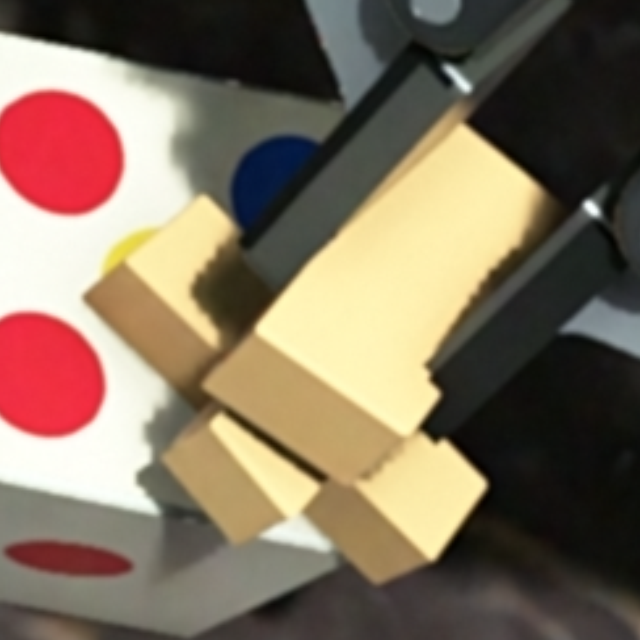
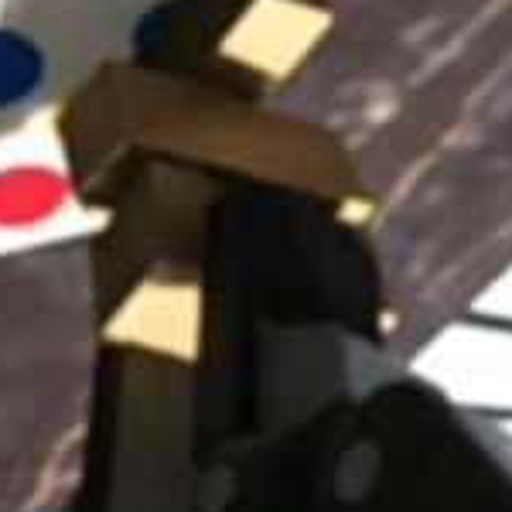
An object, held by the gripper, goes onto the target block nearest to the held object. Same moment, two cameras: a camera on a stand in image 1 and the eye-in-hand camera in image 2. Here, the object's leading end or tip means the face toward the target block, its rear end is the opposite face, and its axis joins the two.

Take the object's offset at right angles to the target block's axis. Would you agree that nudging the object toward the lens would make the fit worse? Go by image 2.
No

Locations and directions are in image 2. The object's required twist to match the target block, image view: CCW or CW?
CW

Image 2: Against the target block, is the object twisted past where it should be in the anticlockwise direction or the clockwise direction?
anticlockwise

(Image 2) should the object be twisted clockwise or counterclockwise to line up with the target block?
clockwise

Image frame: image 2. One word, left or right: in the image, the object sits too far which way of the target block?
left

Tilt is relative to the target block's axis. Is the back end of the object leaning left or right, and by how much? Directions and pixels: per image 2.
Left, 7°

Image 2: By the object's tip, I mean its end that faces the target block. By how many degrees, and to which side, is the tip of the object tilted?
7° to the right

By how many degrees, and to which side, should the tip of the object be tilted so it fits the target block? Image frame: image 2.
7° to the left
